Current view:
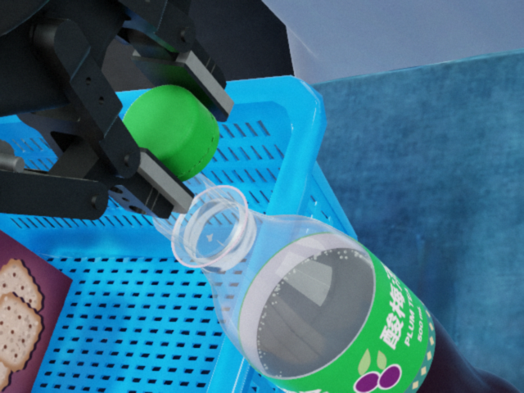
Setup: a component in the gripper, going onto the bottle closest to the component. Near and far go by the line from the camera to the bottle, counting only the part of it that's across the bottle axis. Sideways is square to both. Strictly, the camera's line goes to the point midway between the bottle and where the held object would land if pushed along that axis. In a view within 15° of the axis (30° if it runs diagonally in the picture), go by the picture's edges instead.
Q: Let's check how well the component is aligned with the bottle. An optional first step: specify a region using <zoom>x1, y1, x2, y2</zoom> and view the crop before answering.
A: <zoom>80, 20, 360, 300</zoom>
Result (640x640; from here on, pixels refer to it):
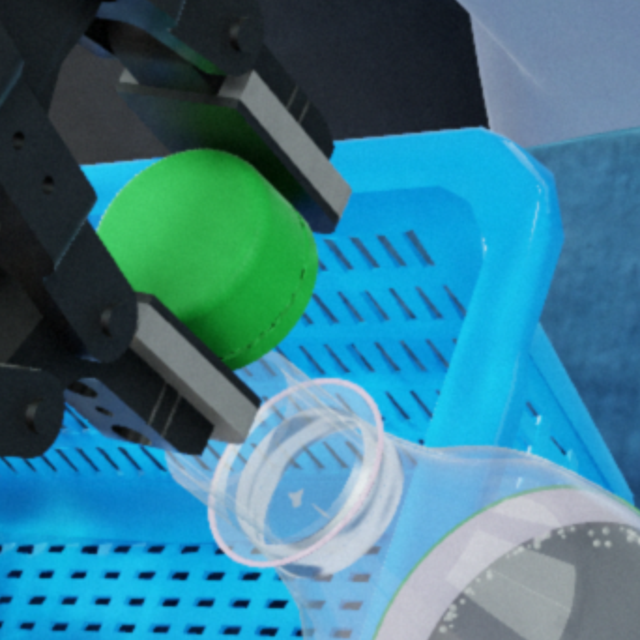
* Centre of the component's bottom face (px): x=227, y=285
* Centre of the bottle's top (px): x=230, y=419
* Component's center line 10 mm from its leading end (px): x=196, y=254
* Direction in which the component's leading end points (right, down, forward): [0.42, 0.44, 0.79]
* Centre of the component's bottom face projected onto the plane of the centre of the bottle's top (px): x=271, y=323
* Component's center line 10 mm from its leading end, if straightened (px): x=187, y=251

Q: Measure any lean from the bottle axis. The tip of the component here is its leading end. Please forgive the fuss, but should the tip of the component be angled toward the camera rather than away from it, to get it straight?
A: Yes

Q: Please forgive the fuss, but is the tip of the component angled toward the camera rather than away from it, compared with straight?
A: No

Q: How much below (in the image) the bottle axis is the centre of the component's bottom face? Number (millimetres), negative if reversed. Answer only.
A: -15.1

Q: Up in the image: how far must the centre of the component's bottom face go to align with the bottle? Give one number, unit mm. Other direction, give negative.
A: -15.1
